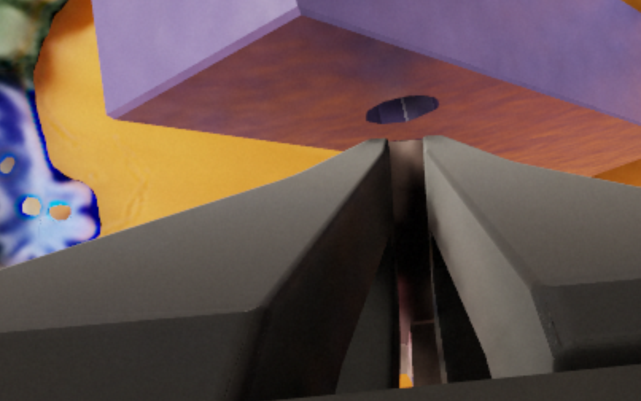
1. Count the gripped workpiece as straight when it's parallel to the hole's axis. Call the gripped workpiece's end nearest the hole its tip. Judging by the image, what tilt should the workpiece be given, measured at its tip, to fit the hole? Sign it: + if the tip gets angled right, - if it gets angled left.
-9°
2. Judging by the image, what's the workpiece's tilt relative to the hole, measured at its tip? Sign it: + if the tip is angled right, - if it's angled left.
9°
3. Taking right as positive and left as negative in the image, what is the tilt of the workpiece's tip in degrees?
9°
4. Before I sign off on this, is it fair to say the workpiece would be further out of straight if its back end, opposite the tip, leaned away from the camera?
Yes
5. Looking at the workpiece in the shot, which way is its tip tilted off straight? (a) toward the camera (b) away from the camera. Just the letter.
a
